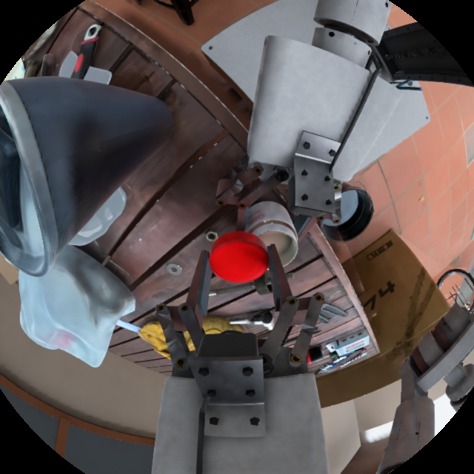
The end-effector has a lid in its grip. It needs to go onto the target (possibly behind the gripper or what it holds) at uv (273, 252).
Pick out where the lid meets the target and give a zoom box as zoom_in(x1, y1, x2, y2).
zoom_in(140, 140, 330, 330)
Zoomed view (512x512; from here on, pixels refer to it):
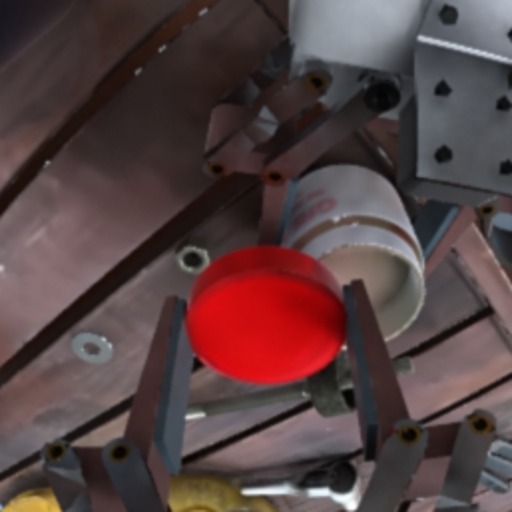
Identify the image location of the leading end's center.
(266, 308)
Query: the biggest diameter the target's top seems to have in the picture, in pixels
138
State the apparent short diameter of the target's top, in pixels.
103
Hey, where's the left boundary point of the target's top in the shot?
(288, 309)
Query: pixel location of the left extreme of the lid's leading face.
(190, 316)
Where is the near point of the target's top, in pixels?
(355, 244)
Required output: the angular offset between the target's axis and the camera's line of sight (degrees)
42
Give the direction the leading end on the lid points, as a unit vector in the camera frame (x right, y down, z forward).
[0.00, -0.61, 0.79]
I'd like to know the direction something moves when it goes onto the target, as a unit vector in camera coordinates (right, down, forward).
[0.01, -0.59, 0.81]
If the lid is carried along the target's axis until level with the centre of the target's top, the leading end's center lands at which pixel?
(266, 302)
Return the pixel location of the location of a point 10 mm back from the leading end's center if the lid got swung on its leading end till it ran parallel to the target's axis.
(266, 327)
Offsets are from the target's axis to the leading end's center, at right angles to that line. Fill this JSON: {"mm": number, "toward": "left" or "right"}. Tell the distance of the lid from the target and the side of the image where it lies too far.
{"mm": 33.3, "toward": "left"}
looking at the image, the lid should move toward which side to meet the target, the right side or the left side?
the right side
